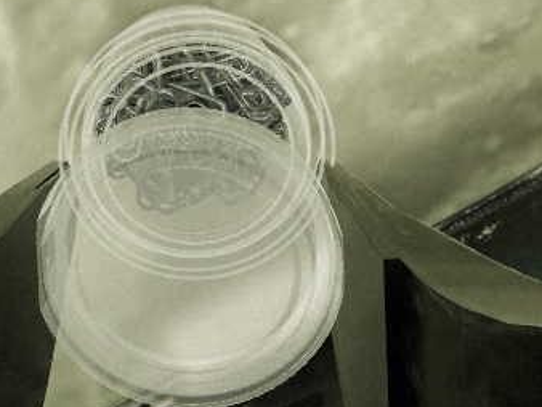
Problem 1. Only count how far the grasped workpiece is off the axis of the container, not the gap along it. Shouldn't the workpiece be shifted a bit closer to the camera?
Yes
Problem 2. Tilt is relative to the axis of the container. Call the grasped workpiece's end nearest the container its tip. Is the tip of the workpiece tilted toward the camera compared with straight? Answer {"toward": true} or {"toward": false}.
{"toward": false}
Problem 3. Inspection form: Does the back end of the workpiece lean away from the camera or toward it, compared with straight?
The back end leans 5.1° toward the camera.
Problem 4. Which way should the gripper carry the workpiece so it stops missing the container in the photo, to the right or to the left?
It should carry it to the right.
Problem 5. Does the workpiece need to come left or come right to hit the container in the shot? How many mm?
Right, 4.1 mm
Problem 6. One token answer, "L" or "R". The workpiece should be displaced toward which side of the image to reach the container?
R
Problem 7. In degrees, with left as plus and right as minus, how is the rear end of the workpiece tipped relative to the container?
+5.4°
